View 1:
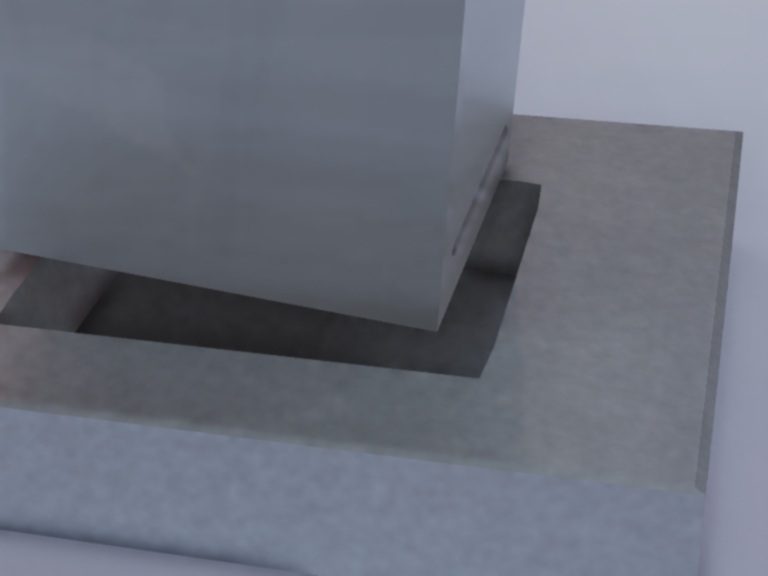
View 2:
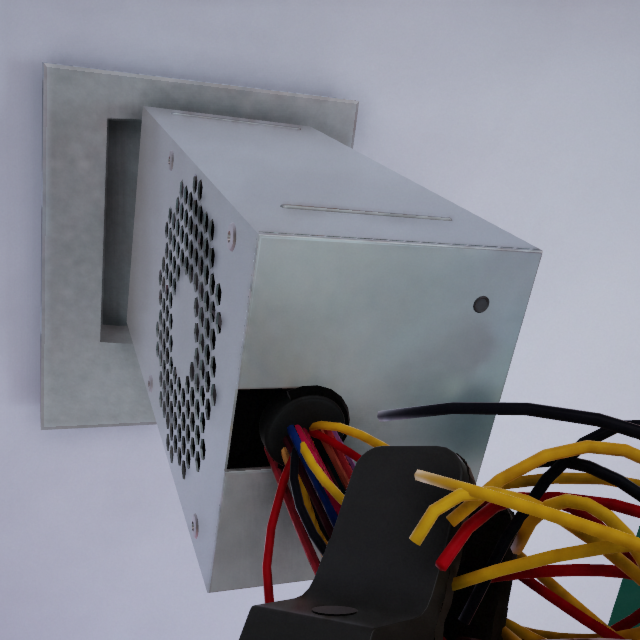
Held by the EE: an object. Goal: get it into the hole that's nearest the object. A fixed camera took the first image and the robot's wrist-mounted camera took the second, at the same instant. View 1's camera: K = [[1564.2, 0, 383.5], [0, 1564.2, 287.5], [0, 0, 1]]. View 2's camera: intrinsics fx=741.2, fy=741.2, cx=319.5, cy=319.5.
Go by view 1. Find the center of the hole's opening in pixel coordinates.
x=284, y=248
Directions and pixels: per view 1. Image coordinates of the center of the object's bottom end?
x=261, y=200
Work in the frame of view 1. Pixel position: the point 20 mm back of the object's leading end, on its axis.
x=261, y=105
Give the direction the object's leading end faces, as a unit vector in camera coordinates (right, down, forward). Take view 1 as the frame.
[-0.05, 0.84, 0.55]
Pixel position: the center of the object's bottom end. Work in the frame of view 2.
x=217, y=225
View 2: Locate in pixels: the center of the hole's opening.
x=191, y=239
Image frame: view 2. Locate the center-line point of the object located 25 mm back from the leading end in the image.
x=233, y=245
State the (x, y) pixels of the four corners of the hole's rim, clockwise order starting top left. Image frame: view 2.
x=107, y=116, x=284, y=133, x=262, y=342, x=99, y=343
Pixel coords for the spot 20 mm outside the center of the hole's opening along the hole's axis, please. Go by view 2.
x=202, y=251
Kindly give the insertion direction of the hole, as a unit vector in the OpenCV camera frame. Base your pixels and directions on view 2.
[-0.35, -0.32, 0.88]
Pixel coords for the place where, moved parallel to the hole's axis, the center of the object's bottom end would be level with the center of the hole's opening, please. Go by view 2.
x=214, y=222
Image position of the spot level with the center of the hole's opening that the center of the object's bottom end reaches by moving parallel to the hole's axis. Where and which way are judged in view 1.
x=262, y=222
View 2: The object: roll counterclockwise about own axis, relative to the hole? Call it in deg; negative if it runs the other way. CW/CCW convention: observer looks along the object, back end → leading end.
-1
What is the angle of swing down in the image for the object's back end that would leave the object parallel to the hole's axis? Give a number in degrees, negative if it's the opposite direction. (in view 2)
-5
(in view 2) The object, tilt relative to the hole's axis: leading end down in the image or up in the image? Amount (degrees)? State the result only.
5° up
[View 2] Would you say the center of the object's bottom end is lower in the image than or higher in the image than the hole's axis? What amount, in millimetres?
5.8 mm higher
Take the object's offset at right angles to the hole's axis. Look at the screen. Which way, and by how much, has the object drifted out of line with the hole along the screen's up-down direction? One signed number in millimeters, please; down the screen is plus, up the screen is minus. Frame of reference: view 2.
-5.8 mm
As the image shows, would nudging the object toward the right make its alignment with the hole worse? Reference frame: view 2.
Yes
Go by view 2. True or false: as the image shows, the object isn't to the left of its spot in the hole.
True
